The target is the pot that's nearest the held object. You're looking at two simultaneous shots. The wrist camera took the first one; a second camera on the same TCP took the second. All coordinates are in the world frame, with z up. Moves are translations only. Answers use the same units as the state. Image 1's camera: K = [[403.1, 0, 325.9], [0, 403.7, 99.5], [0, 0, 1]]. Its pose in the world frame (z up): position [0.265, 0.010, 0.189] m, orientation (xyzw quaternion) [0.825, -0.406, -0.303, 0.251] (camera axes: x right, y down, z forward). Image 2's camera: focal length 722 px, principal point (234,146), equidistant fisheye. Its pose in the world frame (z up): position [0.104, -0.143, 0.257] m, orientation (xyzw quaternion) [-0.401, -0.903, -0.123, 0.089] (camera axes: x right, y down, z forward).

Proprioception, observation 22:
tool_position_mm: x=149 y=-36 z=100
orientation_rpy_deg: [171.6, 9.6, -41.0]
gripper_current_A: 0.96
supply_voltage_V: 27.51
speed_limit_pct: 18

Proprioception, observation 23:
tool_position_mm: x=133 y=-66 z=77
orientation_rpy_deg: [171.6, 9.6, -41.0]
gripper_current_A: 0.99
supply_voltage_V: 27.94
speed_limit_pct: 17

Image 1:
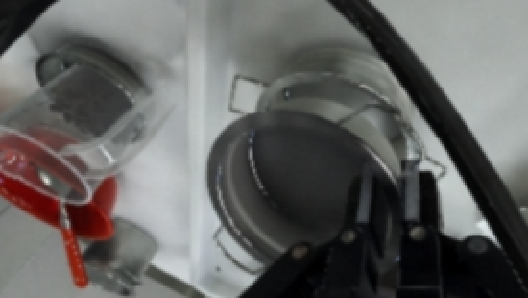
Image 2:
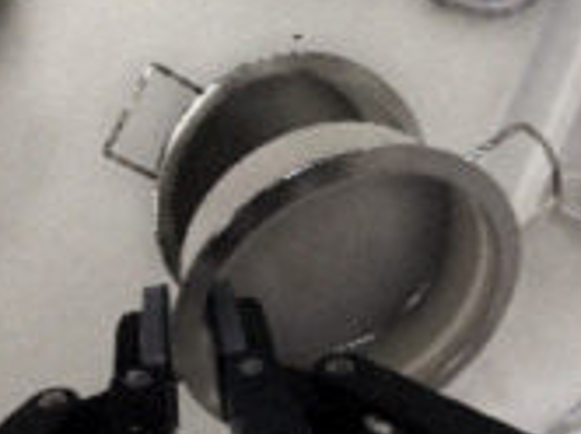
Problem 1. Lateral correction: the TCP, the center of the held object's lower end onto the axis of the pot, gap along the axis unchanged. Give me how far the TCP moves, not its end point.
x=-9 y=-2 z=0

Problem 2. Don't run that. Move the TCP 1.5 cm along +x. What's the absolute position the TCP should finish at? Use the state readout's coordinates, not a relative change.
x=148 y=-66 z=77
